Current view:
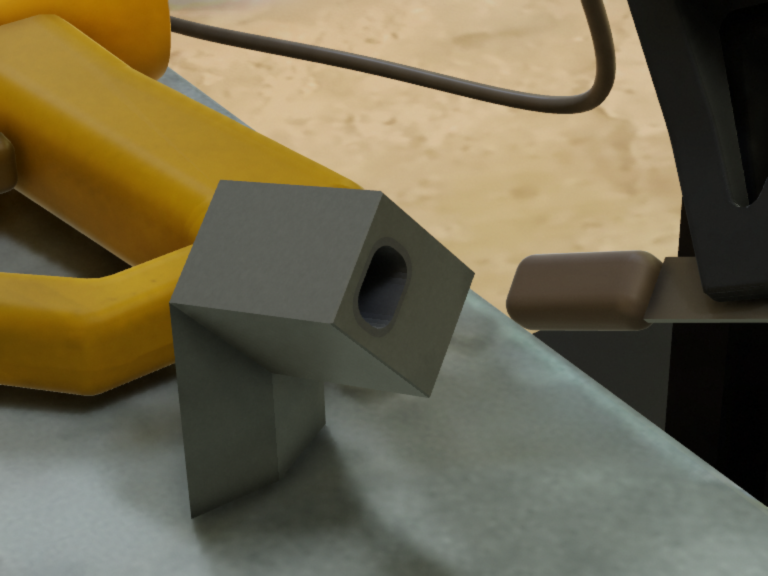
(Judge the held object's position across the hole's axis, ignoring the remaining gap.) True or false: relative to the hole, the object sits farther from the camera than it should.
True

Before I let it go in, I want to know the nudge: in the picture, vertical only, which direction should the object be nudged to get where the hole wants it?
Down

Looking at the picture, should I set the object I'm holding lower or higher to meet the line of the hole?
lower

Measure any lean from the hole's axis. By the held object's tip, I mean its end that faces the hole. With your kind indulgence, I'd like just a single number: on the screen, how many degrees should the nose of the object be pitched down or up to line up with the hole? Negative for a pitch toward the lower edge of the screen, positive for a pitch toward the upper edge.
+5°

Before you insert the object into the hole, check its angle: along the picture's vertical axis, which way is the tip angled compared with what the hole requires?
Down

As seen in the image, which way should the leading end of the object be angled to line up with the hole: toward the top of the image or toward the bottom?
top

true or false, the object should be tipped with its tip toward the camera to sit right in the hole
true

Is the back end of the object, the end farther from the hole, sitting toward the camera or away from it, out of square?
Toward the camera

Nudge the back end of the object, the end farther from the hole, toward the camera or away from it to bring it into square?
Away from it
